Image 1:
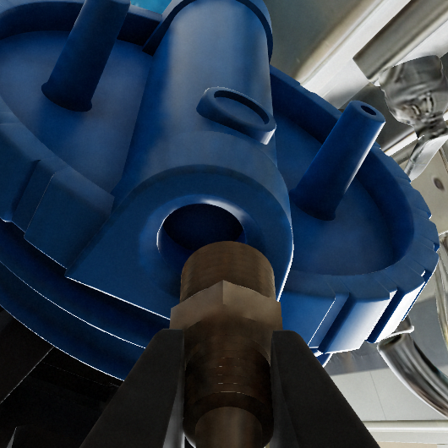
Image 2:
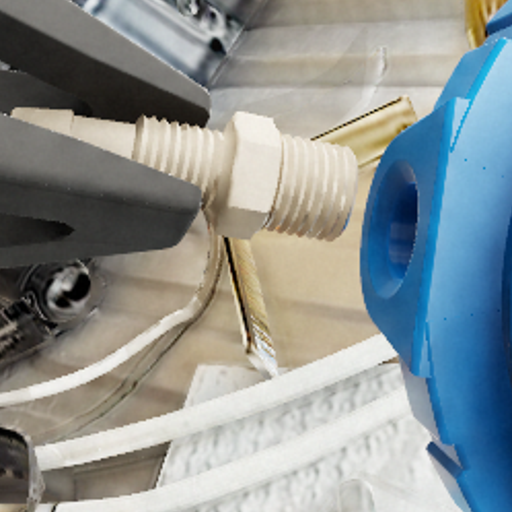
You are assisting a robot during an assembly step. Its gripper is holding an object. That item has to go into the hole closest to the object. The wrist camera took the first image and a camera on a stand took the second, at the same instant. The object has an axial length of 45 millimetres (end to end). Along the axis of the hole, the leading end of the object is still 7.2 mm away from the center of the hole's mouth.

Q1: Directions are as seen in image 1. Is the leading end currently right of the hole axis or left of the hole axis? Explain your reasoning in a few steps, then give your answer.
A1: Leading end at (227, 276), hole at (201, 249)
Gap along the axis ≈ 7.2 mm
Pushed straight in, it lands at (228, 249)
Its miss has a component of 26.9 px right
Scale that way ≈ 6.59 px/mm
Offset = 26.9 / 6.59 = 4.1 mm
Answer: right
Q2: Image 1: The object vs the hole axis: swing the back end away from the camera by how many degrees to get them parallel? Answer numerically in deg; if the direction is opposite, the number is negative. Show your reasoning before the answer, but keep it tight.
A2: If it were straight, the object would be seen about 33° from end-on
It's seen about 37° from end-on
Its back end leans 37 - 33 = 4° away from the camera, so its leading end points towards the camera
Answer: -4
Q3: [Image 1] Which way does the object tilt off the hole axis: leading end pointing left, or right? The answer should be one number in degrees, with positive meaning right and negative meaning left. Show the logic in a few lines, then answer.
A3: Leading end at (227, 276)
30 mm back along its center line: (228, 436)
If it were straight, that would be at (225, 422)
The difference has a component of 4.5 px right
At about 8.72 px/mm, that's 4.5 / 8.72 = 0.5 mm
Its back end leans asin(0.5 / 30) = 1° that way, so its leading end points left
Answer: -1
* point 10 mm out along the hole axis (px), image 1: (198, 287)
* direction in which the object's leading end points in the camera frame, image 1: [0.03, -0.47, 0.88]
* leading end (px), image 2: (341, 195)
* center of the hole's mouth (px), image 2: (391, 229)
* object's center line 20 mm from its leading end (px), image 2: (199, 167)
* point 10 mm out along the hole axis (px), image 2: (321, 219)
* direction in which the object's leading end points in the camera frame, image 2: [0.95, 0.17, 0.25]
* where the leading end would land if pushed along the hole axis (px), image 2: (390, 202)
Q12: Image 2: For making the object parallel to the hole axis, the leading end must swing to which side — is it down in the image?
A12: no
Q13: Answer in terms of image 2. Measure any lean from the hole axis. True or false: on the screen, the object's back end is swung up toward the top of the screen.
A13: True
